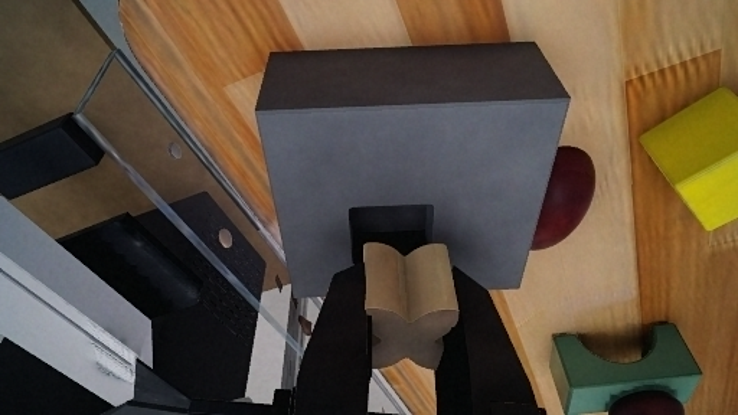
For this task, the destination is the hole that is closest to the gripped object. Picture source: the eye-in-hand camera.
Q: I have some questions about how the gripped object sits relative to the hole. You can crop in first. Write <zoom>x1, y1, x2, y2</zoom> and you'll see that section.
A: <zoom>270, 140, 530, 400</zoom>
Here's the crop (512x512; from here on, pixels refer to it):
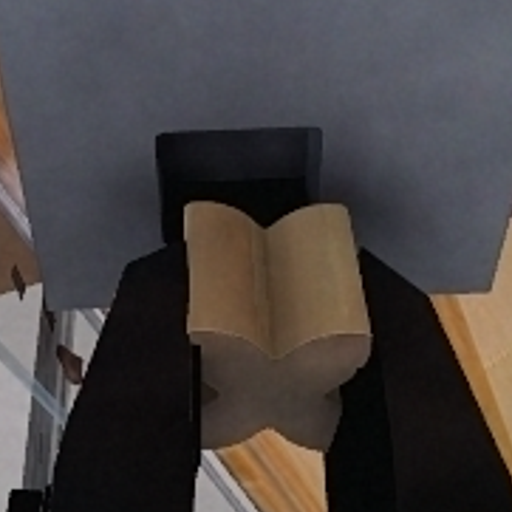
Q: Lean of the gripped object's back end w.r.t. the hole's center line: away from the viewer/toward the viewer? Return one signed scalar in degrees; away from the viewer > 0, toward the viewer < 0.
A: -6
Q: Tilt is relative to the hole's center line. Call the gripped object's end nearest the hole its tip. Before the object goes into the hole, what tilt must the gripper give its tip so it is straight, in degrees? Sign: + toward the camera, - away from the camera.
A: +6°
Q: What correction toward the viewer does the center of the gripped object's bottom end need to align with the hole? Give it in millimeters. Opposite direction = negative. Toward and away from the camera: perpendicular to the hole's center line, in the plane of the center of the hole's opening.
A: 2
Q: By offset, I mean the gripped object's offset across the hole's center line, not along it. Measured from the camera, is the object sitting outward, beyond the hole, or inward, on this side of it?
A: Outward
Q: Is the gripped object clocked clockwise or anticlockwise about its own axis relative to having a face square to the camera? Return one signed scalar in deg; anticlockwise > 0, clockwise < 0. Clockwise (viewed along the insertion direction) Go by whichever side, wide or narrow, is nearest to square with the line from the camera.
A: -7
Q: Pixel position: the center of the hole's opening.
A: x=239, y=189
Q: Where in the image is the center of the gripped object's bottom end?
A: x=261, y=262
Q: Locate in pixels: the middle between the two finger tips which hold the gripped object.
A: x=265, y=304
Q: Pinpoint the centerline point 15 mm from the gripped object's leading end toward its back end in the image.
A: x=267, y=336
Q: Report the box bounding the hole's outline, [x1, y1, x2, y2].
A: [153, 125, 324, 246]
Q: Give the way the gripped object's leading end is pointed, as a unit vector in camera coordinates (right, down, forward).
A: [0.00, -0.59, 0.81]
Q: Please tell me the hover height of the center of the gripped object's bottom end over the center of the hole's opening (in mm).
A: 14
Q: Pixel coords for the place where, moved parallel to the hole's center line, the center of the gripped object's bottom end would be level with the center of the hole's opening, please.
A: x=255, y=198
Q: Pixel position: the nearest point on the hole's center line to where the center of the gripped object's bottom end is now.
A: x=244, y=253
